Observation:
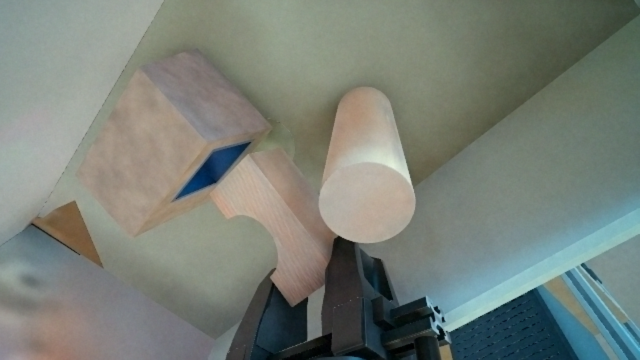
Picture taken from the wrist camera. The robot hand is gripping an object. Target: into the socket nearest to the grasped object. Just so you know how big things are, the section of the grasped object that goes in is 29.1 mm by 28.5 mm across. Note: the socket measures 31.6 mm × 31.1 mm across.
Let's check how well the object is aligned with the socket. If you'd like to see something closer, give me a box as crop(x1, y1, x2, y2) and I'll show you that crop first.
crop(120, 70, 390, 340)
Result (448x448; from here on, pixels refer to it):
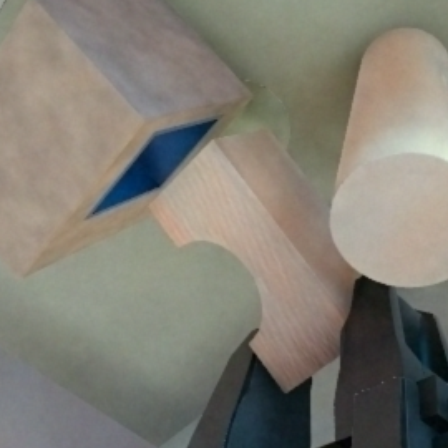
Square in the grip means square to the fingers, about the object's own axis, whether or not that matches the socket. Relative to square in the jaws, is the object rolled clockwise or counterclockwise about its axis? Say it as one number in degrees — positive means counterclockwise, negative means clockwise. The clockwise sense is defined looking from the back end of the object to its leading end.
-2
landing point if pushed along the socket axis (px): [185, 138]
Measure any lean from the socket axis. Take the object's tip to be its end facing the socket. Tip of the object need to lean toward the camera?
Yes
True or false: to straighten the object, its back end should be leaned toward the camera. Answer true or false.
false
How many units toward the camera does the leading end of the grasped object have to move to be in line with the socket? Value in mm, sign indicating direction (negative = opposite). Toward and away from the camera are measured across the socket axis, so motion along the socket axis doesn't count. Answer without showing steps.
-2
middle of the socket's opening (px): [158, 164]
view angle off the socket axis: 75°
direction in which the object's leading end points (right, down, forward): [-0.62, -0.78, 0.10]
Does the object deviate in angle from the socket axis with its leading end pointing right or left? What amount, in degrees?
right, 5°
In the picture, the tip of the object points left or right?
right
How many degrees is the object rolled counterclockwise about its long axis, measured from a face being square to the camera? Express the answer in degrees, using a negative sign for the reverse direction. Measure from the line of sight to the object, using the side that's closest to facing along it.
33
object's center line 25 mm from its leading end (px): [264, 236]
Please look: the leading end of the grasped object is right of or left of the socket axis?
right
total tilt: 5°
